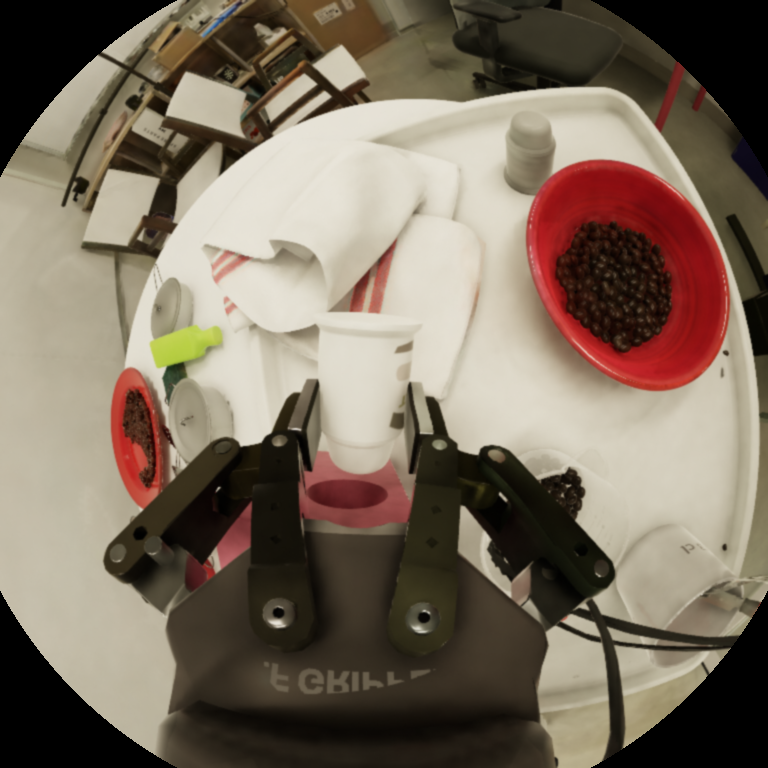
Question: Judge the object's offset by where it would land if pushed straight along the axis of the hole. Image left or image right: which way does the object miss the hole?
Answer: Image right
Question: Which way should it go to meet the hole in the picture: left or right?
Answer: Left
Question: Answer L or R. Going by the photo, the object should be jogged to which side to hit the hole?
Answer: L
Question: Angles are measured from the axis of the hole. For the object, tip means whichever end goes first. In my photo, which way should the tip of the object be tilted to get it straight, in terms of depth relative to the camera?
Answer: Toward the camera
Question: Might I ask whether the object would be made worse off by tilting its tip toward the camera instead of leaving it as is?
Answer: No
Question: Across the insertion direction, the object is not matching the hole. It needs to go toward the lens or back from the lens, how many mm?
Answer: Back from the lens, 3.9 mm.
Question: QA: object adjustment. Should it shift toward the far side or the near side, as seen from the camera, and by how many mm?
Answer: Far side, 3.9 mm
